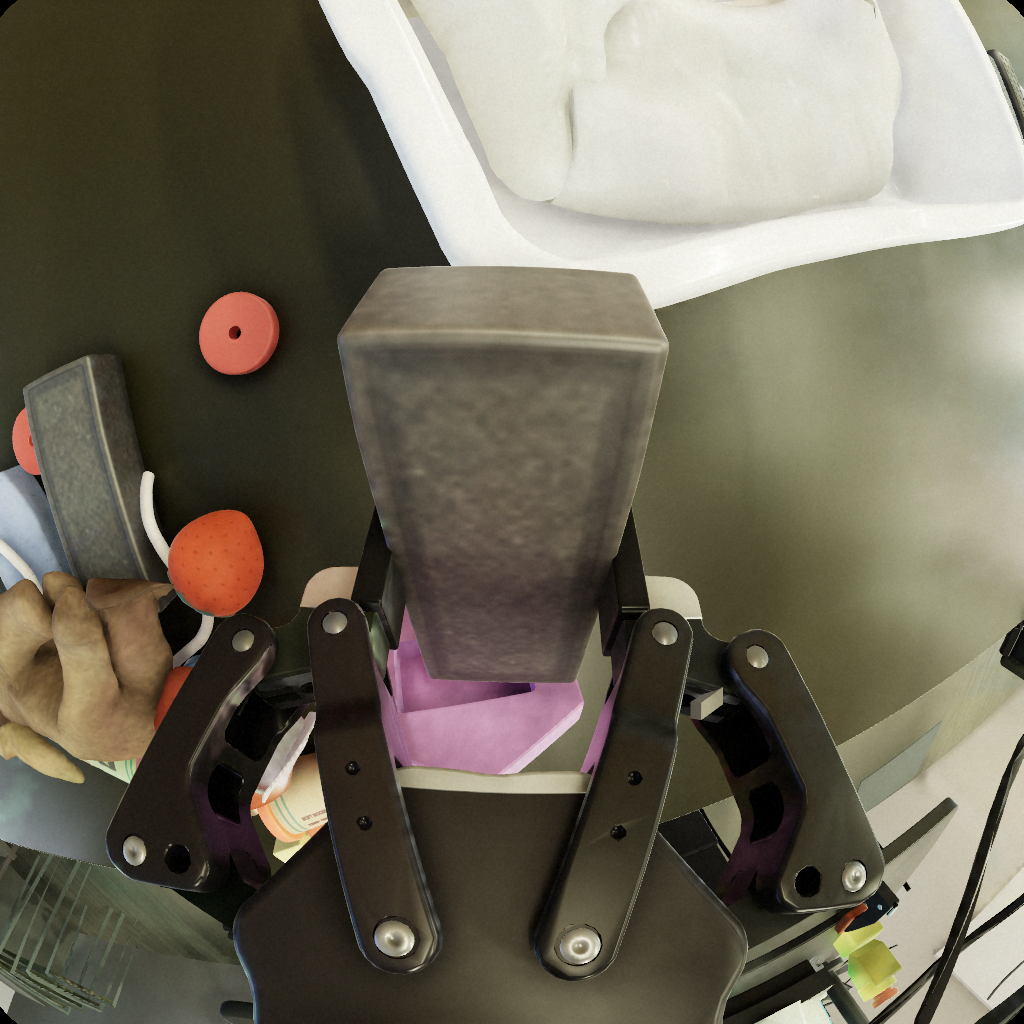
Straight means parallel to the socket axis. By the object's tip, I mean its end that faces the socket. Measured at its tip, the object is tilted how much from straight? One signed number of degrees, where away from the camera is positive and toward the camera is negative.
+3.5°
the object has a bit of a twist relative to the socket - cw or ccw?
cw
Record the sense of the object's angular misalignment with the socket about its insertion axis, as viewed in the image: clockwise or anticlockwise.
clockwise
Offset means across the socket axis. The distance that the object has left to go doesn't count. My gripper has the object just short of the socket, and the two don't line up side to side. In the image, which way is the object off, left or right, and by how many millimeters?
Right, 16.3 mm
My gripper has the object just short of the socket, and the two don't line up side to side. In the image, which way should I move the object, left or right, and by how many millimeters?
Left, 16.3 mm
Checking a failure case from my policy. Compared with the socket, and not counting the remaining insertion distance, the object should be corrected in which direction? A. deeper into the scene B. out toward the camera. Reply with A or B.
A
